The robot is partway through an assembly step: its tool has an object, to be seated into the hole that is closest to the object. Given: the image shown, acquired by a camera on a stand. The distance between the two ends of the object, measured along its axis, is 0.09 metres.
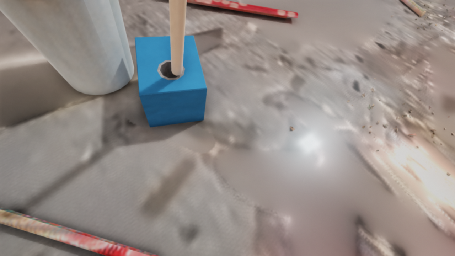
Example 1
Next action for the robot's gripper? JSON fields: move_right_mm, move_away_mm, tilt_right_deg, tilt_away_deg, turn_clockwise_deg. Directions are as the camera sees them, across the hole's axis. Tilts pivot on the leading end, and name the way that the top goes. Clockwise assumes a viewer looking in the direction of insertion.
{"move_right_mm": -2.5, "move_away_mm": 2.8, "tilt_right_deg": -2, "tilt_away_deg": 13, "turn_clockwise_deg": 0}
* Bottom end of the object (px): (176,71)
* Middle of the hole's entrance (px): (171,69)
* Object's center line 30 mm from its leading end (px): (177,22)
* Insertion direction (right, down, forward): [-0.15, 0.48, 0.87]
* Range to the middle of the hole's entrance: 10.5 cm
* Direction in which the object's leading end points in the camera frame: [-0.23, 0.27, 0.94]
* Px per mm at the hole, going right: 2.2
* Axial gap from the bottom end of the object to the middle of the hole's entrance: 2 mm
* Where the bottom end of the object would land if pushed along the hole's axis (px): (177,74)
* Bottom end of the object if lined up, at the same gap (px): (171,66)
